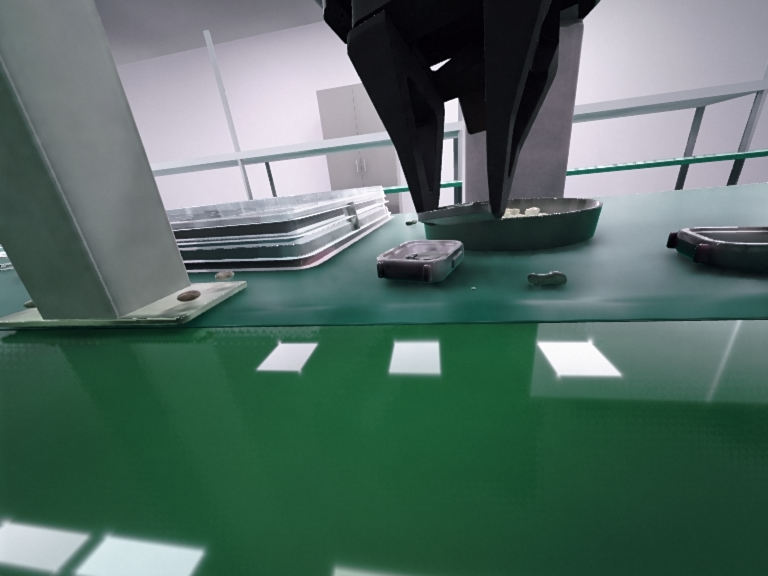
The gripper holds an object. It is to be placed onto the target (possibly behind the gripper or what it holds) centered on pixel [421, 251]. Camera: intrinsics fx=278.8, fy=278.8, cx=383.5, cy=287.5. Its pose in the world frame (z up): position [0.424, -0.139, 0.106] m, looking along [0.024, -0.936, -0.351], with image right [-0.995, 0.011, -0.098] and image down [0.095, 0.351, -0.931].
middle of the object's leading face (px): (462, 219)
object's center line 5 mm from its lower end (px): (461, 208)
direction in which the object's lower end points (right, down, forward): [0.07, 0.99, 0.12]
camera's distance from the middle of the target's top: 14.5 cm
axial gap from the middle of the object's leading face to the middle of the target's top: 15.5 mm
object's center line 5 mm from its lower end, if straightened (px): (462, 208)
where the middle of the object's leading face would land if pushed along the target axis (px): (462, 253)

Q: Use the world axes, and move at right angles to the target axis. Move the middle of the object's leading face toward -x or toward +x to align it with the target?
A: +x

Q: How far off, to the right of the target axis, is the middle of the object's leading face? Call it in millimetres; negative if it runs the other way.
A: +19.5

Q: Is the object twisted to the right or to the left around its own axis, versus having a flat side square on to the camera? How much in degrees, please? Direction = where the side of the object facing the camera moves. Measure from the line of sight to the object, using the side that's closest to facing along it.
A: 15.8 degrees left

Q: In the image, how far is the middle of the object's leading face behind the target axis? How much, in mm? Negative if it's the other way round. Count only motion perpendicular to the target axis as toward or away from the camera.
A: -6.5

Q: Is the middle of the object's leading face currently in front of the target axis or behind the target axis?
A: in front

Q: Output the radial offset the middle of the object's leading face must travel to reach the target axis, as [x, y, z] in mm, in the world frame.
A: [17.9, -10.2, 0.0]

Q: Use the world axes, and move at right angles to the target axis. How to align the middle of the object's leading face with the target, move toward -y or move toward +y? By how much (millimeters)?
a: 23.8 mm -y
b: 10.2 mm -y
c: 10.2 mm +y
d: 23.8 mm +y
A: b

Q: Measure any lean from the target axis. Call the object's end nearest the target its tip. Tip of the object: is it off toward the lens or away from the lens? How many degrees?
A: Toward the lens, 13.5°

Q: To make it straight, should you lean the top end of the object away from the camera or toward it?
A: toward

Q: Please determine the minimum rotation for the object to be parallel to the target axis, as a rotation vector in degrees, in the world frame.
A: [-14, 1, 0]

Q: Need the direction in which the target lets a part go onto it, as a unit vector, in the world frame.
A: [0.00, 0.00, -1.00]

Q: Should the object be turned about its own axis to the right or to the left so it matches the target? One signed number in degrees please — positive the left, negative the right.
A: -0.7
